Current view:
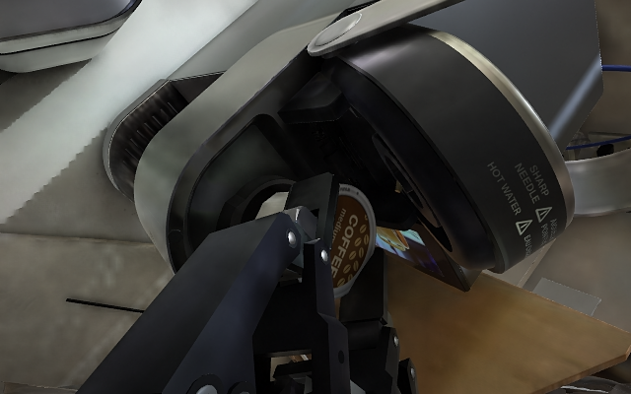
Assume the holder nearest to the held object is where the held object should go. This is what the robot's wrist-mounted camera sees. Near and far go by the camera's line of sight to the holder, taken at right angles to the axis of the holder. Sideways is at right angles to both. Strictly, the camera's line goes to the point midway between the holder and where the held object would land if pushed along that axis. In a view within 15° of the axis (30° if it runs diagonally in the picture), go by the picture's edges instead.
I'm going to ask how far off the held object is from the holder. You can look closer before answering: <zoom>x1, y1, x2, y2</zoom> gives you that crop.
<zoom>210, 170, 360, 320</zoom>
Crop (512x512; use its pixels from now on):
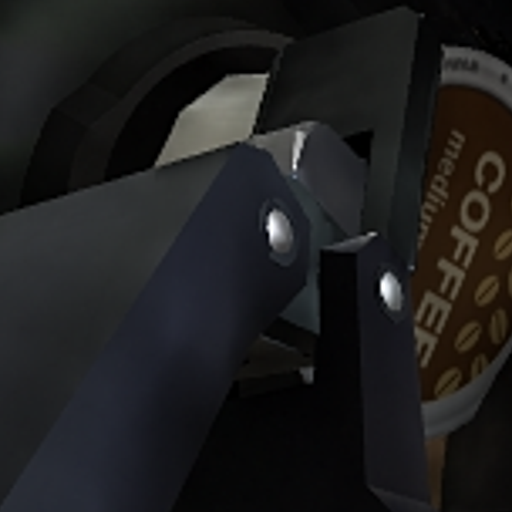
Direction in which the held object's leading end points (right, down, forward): [-0.64, -0.10, 0.76]

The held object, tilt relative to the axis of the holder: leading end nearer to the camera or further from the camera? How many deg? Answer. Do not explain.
Nearer, 1.3°
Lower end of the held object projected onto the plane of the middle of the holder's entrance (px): (235, 182)
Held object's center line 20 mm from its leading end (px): (325, 211)
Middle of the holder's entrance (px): (234, 185)
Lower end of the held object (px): (247, 189)
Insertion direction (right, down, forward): [-0.56, -0.22, 0.80]
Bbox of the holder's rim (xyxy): [101, 46, 353, 318]
